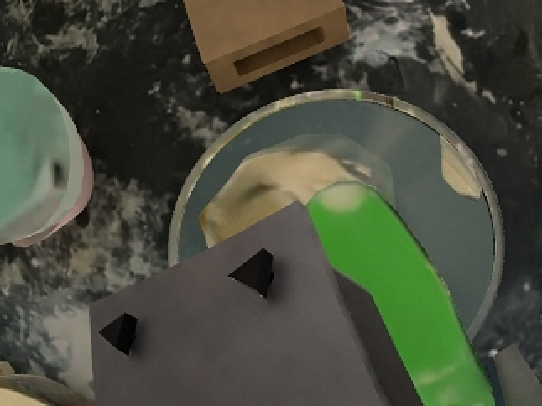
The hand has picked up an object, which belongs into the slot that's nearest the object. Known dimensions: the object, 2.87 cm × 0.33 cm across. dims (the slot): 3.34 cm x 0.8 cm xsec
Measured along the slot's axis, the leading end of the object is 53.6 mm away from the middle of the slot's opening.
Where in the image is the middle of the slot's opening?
(280, 51)

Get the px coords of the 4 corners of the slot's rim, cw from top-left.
(232, 62), (322, 25), (325, 40), (238, 77)

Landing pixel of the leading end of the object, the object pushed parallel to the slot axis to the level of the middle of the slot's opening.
(267, 57)

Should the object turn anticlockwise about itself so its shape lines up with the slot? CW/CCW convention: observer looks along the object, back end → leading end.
yes

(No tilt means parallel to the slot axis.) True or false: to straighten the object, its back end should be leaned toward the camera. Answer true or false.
true

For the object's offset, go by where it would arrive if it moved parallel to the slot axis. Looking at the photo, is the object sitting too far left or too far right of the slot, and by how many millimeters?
Too far left, 4.8 mm

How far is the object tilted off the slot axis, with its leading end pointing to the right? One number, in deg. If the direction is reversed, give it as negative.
-1
